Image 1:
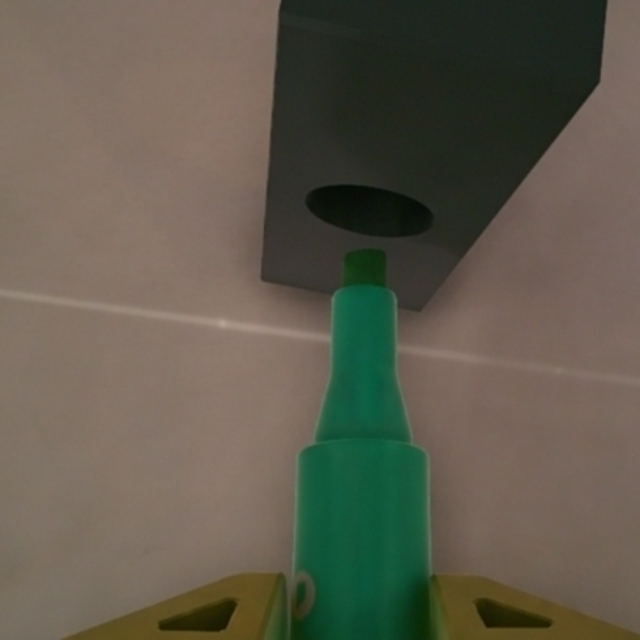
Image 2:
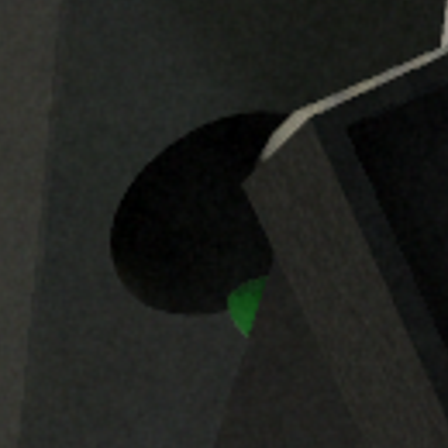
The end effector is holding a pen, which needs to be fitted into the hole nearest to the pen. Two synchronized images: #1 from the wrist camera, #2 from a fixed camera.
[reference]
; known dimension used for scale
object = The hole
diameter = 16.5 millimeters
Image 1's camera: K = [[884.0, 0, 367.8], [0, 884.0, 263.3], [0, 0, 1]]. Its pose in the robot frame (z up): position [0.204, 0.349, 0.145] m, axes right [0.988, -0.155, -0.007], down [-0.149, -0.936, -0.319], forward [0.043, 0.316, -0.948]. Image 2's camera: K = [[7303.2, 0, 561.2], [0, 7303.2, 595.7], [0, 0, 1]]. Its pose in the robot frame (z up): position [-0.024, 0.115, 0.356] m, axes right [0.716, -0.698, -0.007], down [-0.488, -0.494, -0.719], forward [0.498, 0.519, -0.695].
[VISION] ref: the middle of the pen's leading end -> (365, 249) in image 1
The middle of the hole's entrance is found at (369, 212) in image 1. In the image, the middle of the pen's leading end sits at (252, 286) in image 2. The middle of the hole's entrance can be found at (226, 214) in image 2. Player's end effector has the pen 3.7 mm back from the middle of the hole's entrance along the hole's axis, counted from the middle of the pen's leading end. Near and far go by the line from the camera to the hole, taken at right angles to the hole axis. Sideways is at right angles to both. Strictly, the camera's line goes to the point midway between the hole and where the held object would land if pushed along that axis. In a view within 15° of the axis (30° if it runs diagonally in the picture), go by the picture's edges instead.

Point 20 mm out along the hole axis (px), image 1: (342, 368)
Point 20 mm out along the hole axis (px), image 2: (355, 399)
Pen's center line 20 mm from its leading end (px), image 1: (364, 402)

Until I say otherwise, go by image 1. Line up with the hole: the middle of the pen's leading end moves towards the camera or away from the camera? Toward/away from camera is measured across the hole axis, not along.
Towards

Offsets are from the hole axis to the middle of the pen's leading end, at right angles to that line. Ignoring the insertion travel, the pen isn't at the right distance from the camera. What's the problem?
It's too far from the camera.
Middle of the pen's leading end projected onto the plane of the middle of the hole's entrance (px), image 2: (228, 252)
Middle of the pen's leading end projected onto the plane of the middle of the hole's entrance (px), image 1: (370, 222)

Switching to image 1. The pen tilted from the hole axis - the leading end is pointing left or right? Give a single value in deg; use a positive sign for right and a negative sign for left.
-8.5

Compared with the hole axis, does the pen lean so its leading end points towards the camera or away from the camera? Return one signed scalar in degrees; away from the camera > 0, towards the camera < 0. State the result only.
+7.3

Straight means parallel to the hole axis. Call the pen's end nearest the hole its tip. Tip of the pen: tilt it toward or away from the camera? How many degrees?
Toward, 7.3°

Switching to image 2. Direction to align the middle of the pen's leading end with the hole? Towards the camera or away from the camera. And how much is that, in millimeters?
3 mm towards

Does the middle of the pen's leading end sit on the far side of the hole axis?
Yes
